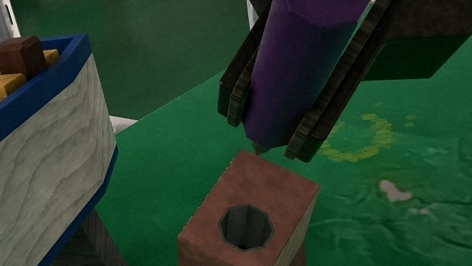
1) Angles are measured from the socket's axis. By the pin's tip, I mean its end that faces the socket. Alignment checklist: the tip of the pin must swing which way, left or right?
right
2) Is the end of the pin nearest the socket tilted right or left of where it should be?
left
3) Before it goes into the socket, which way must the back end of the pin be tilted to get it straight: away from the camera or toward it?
The back end must be tilted 18° away from the camera.
